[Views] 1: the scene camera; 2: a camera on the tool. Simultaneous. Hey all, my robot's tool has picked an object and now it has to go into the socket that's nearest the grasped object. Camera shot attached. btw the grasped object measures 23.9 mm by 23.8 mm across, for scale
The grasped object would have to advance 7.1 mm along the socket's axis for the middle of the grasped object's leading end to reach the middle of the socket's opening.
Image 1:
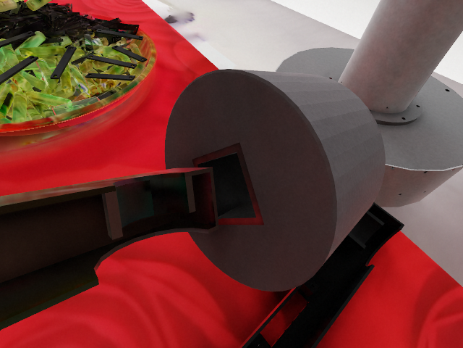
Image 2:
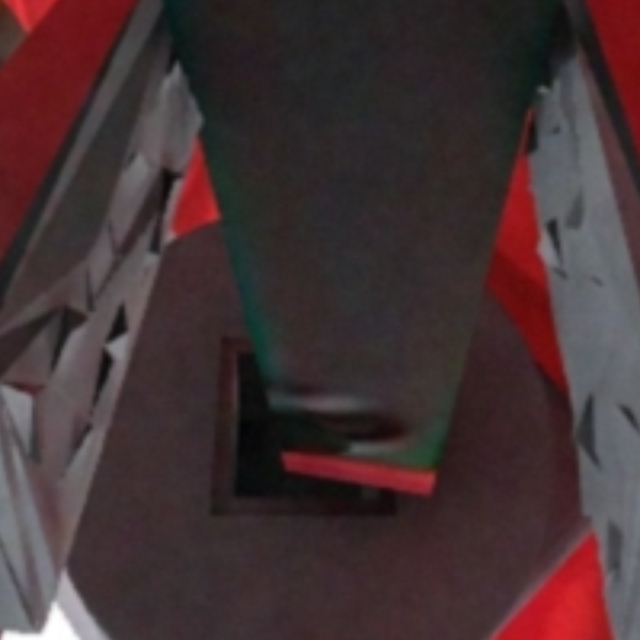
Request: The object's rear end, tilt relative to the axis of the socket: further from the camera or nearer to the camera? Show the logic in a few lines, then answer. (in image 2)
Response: Leading end at (368, 408)
50 mm back along its center line: (370, 303)
If it were straight, that would be at (399, 270)
The difference has a component of 37.0 px nearer to the camera
At about 6.93 px/mm, that's 37.0 / 6.93 = 5.3 mm
Its rear end leans asin(5.3 / 50) = 6° that way, so its leading end points further from the camera
Final answer: Nearer

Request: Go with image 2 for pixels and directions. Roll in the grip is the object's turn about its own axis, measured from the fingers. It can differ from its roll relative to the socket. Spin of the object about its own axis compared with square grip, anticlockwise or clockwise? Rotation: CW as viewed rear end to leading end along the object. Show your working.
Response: Across its leading end, its midline runs from (299, 397) to (438, 419)
Square in the fingers, that would run from (298, 405) to (439, 411)
So it's rolled about 7° clockwise
Final answer: Clockwise

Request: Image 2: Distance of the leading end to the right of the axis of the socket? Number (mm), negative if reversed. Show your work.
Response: Leading end at (368, 408), socket at (304, 422)
Gap along the axis ≈ 7.1 mm
Pushed straight in, it lands at (365, 423)
Its miss has a component of 60.3 px to the right
Scale that way ≈ 5.75 px/mm
Offset = 60.3 / 5.75 = 10.5 mm
Final answer: 10.5

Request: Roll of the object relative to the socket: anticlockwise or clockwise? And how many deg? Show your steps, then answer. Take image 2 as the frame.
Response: Across its leading end, its midline runs from (299, 397) to (438, 419)
Matched to the socket, that would run from (298, 409) to (439, 407)
So it's rolled about 10° clockwise
Final answer: 10 degrees clockwise

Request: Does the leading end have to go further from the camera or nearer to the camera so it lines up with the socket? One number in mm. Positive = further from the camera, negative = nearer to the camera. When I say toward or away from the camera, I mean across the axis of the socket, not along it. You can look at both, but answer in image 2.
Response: -1.7

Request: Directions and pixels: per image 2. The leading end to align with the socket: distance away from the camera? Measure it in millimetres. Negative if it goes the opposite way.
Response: -1.7

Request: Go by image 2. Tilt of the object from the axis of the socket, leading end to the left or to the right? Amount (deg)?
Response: 4 degrees right

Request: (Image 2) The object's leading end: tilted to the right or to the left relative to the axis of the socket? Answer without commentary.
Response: Right

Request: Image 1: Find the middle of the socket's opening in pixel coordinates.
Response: (224, 188)

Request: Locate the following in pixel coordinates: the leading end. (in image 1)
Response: (195, 196)

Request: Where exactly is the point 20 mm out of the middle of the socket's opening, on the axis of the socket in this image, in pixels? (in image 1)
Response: (183, 206)

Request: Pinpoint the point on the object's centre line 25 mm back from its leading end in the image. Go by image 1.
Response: (138, 212)

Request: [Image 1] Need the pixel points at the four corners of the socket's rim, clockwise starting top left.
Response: (197, 164), (236, 151), (256, 217), (214, 218)

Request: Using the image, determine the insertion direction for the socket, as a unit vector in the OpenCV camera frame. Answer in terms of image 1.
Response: [0.69, -0.26, 0.68]

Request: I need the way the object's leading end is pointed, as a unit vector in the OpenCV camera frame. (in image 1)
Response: [0.66, -0.15, 0.74]

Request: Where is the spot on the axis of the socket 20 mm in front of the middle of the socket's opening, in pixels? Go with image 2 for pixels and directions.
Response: (309, 377)

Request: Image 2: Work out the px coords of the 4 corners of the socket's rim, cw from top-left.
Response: (236, 352), (374, 353), (378, 498), (227, 497)

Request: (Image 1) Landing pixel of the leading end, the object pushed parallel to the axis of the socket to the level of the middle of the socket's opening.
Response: (208, 191)

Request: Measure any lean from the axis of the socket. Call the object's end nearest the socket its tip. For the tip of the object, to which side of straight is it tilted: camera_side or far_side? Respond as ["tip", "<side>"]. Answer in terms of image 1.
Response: ["tip", "far_side"]

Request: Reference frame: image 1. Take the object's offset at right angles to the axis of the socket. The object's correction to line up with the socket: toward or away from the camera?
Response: Toward

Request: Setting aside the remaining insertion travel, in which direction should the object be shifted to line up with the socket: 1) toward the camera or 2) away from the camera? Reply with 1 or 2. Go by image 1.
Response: 1
